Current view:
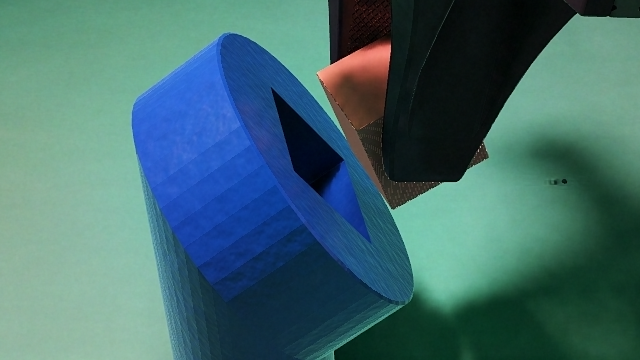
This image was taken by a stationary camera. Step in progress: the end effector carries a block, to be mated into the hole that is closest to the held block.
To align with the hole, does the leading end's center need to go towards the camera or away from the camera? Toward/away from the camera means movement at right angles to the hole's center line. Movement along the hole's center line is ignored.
towards
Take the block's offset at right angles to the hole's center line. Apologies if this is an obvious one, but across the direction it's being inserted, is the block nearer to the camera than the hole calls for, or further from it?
further
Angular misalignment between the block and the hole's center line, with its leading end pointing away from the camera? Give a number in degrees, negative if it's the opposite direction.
-18
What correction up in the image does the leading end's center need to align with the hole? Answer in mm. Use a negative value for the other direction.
-0.3
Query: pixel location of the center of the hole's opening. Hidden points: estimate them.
(320, 165)
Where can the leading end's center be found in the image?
(353, 141)
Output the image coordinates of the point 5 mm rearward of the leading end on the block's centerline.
(370, 132)
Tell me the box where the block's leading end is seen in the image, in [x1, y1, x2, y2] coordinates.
[315, 72, 392, 211]
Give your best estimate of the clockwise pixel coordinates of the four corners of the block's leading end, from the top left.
(315, 72), (356, 130), (392, 211), (351, 150)
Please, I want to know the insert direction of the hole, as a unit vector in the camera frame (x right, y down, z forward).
[-0.80, 0.55, 0.26]
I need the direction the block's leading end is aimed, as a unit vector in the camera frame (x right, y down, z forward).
[-0.88, 0.48, -0.05]
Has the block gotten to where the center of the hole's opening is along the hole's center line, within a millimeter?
no
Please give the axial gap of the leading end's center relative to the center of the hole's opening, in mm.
10.3 mm
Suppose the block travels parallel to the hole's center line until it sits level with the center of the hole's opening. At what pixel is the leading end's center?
(322, 162)
